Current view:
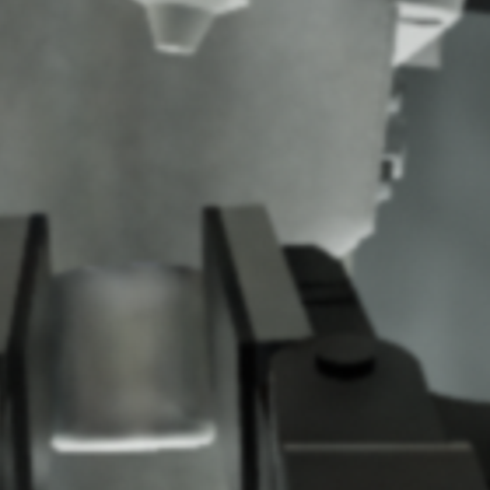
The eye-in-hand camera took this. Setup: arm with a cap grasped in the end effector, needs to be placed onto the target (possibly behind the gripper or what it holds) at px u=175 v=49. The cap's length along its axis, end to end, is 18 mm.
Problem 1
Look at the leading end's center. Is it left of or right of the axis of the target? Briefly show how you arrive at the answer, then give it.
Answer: Leading end at (126, 276), target at (175, 49)
Gap along the axis ≈ 26.0 mm
Pushed straight on, it lands at (156, 49)
Its miss has a component of 19.0 px left
Scale that way ≈ 8.73 px/mm
Offset = 19.0 / 8.73 = 2.2 mm
=> Left
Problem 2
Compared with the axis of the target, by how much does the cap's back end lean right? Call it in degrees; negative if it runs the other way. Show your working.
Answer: Leading end at (126, 276)
10 mm back along its center line: (129, 367)
If it were straight, that would be at (114, 367)
The difference has a component of 15.8 px right
At about 9.03 px/mm, that's 15.8 / 9.03 = 1.7 mm
Its back end leans asin(1.7 / 10) = 10° that way, so its leading end points left
=> 10
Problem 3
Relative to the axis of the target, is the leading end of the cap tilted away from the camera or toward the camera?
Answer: Away
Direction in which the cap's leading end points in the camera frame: [-0.04, -0.94, 0.33]
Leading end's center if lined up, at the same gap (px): (145, 279)
